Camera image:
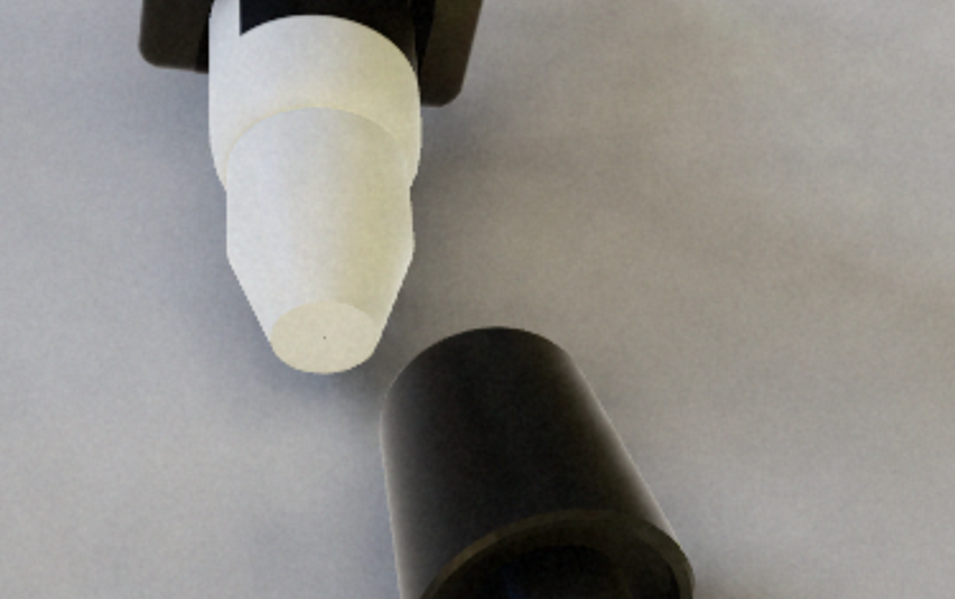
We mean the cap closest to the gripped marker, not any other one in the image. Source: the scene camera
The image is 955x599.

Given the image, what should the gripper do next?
Swing the gripped marker's rear end 9° left and 10° farther from the camera, pivoting on its leading end. Shift the gripped marker 9.7 mm right and 0.8 mm farther from the camera. Then push it straight in.
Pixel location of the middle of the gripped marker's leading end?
(324, 337)
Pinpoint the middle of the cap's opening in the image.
(484, 412)
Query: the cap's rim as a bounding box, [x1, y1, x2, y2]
[383, 330, 582, 491]
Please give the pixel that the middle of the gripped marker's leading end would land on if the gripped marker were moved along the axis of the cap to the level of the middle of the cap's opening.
(350, 442)
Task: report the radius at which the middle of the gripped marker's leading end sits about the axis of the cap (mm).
9.7 mm
